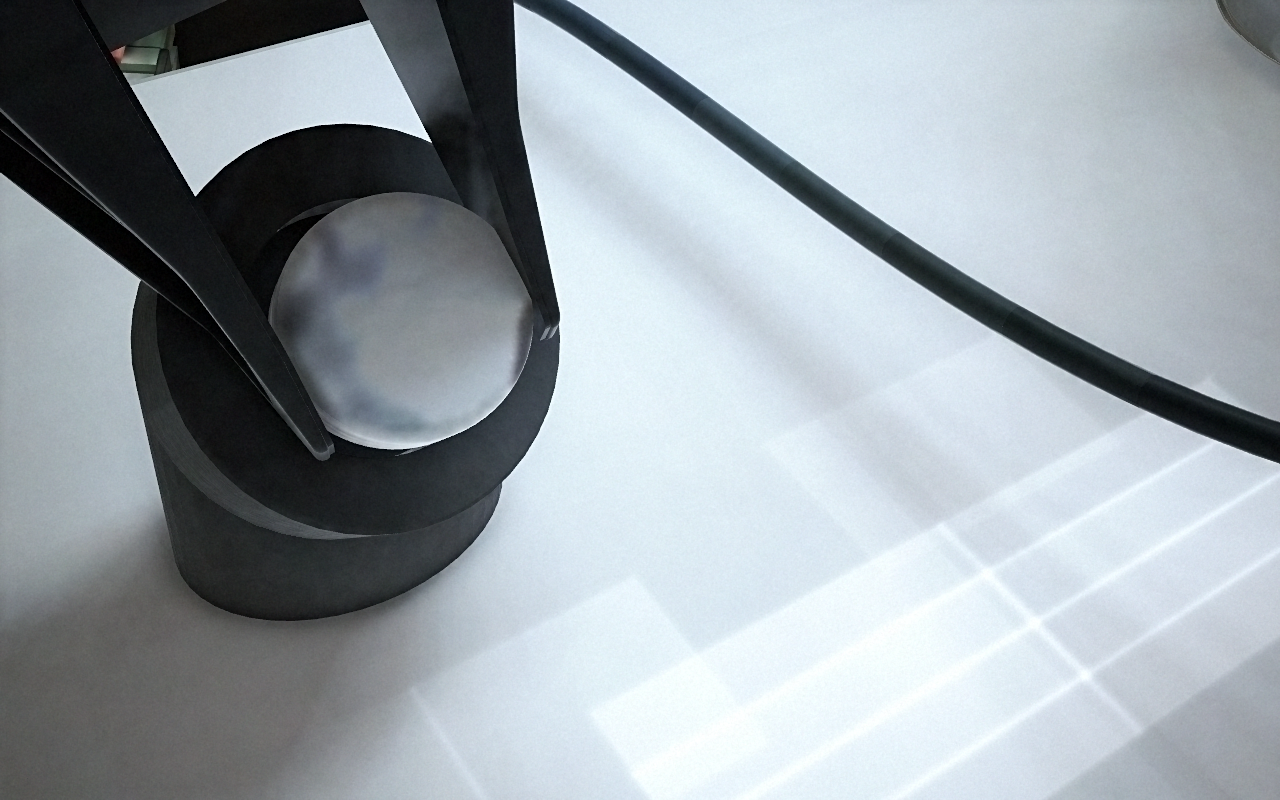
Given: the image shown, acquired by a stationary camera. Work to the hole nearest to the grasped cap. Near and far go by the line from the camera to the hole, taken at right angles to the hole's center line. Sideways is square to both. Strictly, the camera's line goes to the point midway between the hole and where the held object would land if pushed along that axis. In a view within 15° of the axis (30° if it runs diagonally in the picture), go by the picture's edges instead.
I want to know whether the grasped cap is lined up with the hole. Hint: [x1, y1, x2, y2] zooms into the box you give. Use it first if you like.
[100, 40, 580, 520]
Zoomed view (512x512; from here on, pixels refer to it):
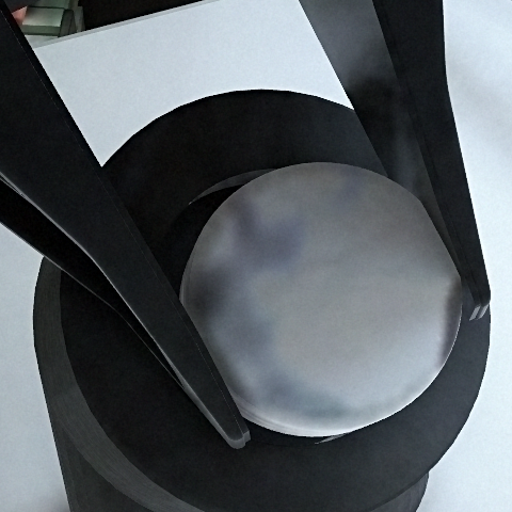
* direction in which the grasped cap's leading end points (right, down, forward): [-0.29, 0.07, 0.95]

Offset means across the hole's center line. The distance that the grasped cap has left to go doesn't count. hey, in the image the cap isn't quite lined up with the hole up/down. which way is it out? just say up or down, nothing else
down

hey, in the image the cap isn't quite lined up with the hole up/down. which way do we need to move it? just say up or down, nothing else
up

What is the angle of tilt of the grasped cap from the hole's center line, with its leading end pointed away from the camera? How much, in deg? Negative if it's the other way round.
11

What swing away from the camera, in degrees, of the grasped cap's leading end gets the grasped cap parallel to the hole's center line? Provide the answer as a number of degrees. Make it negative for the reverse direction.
-11
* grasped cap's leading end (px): (313, 308)
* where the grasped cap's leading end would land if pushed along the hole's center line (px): (295, 317)
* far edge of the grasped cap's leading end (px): (425, 251)
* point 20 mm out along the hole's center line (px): (331, 284)
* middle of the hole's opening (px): (291, 305)
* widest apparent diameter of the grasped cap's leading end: 263 px
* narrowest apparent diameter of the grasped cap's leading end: 252 px
